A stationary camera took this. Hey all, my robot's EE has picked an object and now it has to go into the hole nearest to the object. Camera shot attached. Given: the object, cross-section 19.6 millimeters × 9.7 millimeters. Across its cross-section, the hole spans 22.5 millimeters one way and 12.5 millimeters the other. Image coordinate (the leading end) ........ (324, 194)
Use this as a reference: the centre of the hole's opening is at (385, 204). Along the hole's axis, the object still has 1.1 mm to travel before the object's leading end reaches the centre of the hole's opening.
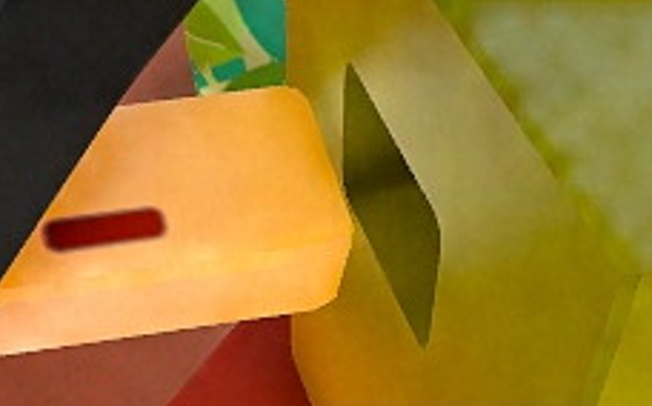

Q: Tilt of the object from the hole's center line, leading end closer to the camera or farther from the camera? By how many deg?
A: 4.8 degrees farther

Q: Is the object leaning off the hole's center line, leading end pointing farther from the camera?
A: Yes

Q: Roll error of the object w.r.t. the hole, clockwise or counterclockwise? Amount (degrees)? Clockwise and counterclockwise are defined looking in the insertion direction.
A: 10.3 degrees clockwise

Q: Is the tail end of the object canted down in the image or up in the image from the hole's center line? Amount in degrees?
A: 5.4 degrees up

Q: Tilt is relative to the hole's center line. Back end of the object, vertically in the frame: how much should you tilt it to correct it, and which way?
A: 5.4°, down

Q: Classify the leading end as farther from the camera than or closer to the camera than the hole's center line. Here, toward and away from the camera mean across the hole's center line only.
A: Farther

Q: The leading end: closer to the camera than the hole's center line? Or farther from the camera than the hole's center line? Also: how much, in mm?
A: 14.9 mm farther

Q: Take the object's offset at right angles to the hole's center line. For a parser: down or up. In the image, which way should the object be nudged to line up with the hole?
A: down

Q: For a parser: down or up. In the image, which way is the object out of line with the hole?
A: up

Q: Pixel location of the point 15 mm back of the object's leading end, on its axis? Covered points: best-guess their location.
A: (164, 216)

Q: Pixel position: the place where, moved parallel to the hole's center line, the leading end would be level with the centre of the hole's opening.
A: (335, 191)

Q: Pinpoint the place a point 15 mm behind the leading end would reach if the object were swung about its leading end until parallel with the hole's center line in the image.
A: (165, 232)
